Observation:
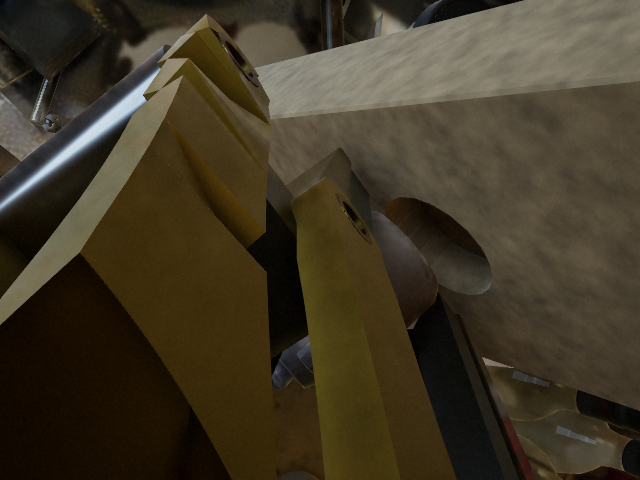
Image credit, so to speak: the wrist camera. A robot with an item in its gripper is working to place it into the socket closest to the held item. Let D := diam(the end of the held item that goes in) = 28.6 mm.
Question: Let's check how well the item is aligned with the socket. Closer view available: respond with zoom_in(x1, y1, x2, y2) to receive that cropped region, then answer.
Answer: zoom_in(300, 80, 540, 320)
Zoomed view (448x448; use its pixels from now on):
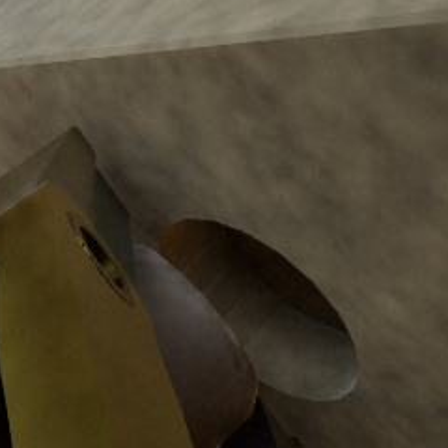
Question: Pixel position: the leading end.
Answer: [178, 315]
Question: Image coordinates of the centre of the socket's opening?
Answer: [253, 312]
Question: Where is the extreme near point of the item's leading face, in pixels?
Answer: [198, 286]
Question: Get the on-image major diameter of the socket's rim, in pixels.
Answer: 244 px
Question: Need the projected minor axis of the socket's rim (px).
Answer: 114 px
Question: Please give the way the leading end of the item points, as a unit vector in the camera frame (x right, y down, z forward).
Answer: [0.74, -0.65, 0.19]
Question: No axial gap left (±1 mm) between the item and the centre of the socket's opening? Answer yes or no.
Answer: No
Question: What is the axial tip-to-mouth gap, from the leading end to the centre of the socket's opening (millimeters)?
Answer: 7.2 mm
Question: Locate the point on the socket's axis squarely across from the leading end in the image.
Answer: [217, 352]
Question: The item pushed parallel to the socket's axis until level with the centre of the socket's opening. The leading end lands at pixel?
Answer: [215, 275]
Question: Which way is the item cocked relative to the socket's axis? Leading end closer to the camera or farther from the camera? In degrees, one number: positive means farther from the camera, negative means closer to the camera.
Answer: -9.6
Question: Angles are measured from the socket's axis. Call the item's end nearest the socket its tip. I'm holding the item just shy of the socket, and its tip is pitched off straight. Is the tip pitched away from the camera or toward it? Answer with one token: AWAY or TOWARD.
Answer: TOWARD
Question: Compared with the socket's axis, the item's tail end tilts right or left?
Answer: Left
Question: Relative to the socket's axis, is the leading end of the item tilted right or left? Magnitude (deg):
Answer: Right, 4.9 degrees
